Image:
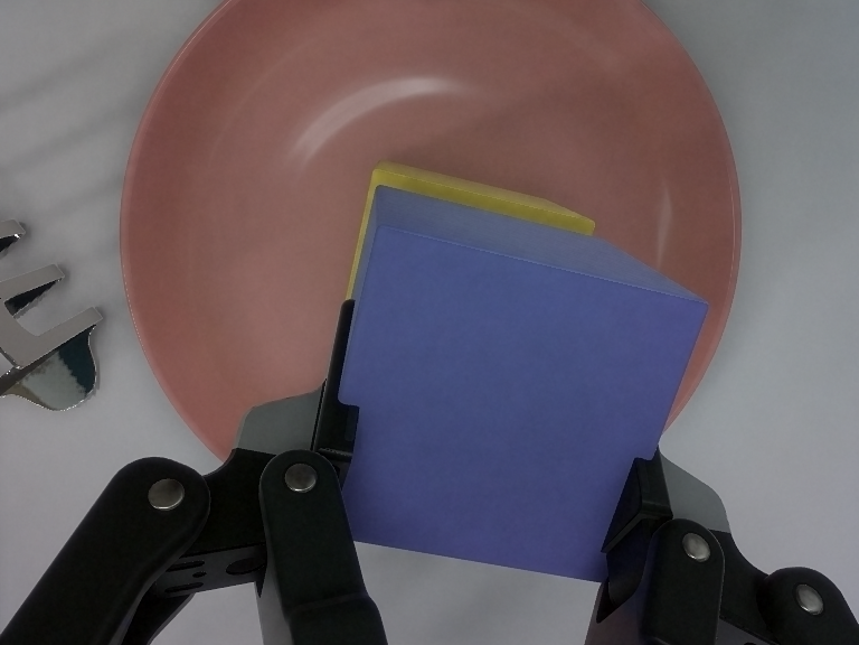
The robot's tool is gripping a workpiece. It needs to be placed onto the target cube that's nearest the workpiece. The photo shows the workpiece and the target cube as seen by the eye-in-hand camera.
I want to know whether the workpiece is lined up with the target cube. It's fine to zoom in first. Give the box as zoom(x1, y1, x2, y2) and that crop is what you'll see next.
zoom(310, 100, 750, 540)
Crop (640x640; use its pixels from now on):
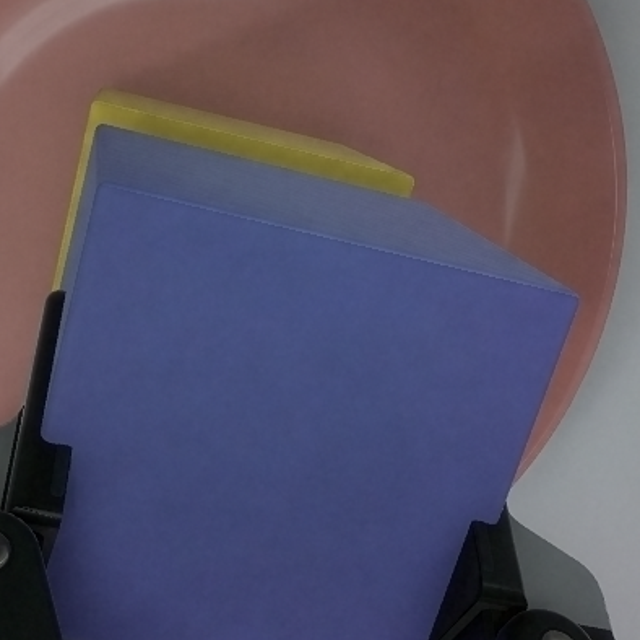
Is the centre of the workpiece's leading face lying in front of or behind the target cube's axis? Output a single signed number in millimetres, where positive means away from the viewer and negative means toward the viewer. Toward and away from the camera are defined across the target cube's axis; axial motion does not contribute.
3
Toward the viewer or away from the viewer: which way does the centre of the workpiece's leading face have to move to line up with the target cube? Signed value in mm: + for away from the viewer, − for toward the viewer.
-3
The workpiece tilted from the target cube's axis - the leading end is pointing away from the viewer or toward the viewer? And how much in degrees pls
toward, 3°
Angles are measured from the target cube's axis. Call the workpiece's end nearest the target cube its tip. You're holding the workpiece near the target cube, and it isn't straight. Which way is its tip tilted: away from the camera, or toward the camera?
toward
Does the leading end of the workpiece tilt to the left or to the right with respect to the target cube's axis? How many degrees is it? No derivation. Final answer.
left, 1°
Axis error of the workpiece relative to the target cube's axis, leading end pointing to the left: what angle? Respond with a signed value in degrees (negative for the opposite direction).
1
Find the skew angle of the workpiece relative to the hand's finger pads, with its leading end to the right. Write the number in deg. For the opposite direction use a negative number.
0
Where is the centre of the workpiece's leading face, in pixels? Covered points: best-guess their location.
(222, 323)
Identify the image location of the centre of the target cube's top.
(216, 301)
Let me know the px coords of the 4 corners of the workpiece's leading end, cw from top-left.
(96, 121), (427, 202), (331, 500), (25, 439)
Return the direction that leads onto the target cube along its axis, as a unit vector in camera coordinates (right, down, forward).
[-0.05, -0.26, 0.96]
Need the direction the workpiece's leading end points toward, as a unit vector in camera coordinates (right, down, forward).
[-0.07, -0.30, 0.95]
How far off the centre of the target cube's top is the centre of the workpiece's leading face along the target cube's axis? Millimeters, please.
Hard to tell from nearly end-on: about 0 to 7 mm. A look from the side would help.
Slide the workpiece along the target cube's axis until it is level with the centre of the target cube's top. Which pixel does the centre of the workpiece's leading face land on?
(219, 316)
